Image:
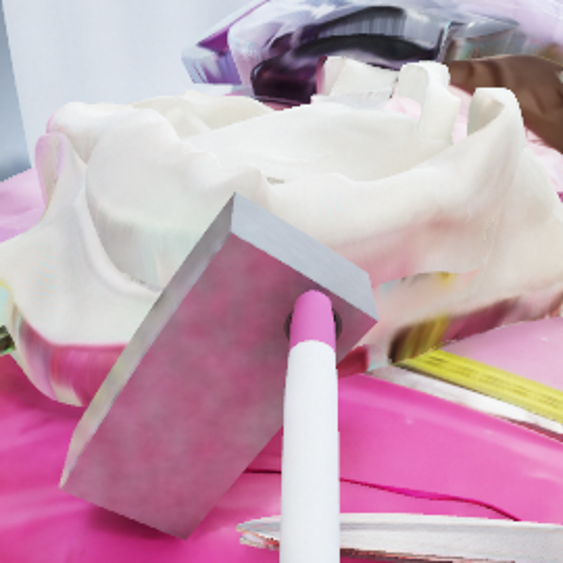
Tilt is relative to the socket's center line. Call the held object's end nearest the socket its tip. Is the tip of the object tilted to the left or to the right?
The tip is tilted to the right.

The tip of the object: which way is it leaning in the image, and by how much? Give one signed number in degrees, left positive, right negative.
-4°

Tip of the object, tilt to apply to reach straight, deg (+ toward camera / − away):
-14°

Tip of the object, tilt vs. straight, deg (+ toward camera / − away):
14°

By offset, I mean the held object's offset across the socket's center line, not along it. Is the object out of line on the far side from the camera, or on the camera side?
On the camera side, 7.1 mm.
